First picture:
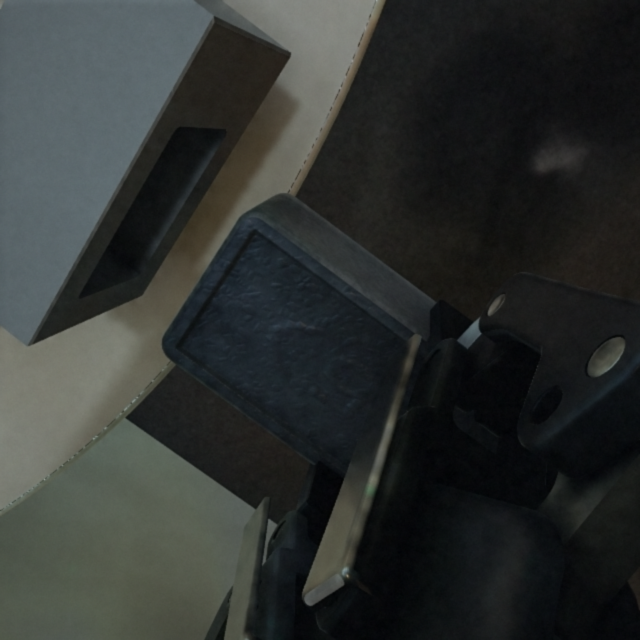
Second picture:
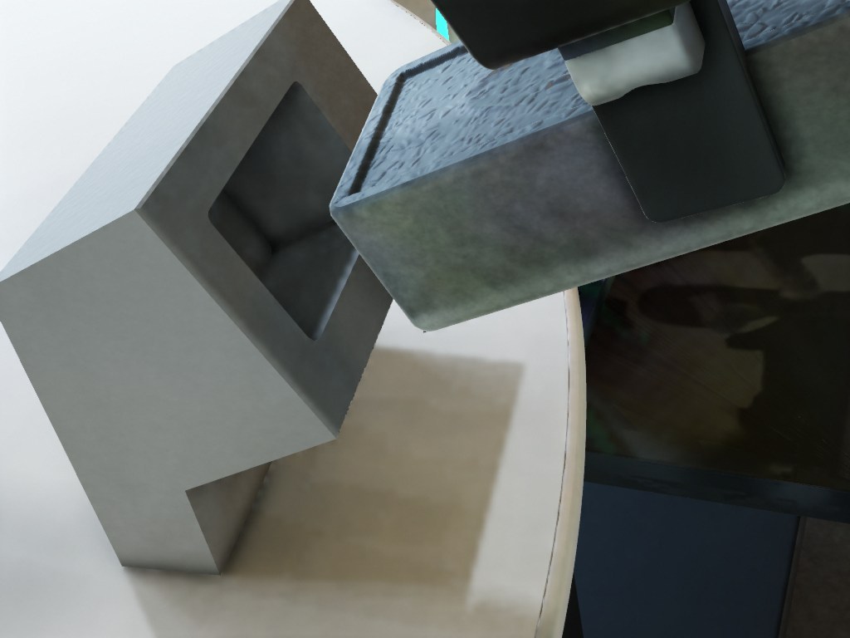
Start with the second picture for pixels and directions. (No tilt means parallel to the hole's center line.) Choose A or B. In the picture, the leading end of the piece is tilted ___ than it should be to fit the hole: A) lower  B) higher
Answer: B

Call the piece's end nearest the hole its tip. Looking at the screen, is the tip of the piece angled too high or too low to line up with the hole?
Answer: Too high

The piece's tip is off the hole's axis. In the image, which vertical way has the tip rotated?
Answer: Up

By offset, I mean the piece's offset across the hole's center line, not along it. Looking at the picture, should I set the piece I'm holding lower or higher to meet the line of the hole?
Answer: higher

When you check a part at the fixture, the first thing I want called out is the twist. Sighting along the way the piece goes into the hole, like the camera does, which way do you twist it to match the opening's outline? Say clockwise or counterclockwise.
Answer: clockwise
